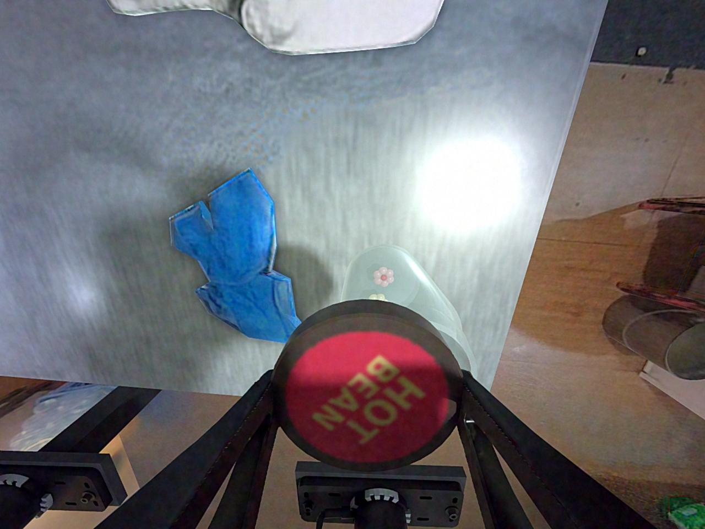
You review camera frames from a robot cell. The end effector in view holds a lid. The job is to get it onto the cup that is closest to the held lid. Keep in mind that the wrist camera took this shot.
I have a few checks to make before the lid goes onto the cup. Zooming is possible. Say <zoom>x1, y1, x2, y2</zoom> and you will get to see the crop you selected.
<zoom>70, 99, 500, 529</zoom>
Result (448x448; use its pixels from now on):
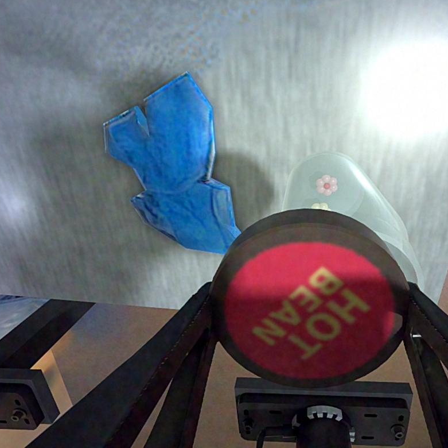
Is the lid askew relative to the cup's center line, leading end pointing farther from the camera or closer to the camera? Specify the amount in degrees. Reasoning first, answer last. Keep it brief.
If it were straight, the lid would be seen about 43° from end-on
It's seen about 42° from end-on
Its back end leans 43 - 42 = 1° closer to the camera, so its leading end points farther from the camera
Final answer: 1 deg farther
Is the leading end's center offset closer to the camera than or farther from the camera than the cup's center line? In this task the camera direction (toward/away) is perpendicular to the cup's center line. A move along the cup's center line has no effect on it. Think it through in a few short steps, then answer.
Leading end at (307, 291), cup at (350, 291)
Gap along the axis ≈ 6.0 mm
Pushed straight on, it lands at (307, 281)
Its miss has a component of 15.1 px closer to the camera
Scale that way ≈ 1.96 px/mm
Offset = 15.1 / 1.96 = 7.7 mm
Final answer: closer
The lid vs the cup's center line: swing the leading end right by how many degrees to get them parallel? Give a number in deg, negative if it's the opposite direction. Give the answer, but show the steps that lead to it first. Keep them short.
Leading end at (307, 291)
10 mm back along its center line: (308, 312)
If it were straight, that would be at (308, 313)
The difference has a component of 0.3 px right
At about 2.8 px/mm, that's 0.3 / 2.8 = 0.1 mm
Its back end leans asin(0.1 / 10) = 1° that way, so its leading end points left
Final answer: 1
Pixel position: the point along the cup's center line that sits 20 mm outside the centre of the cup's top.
(361, 336)
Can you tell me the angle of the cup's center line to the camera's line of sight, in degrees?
44
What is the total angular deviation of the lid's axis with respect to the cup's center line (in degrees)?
1
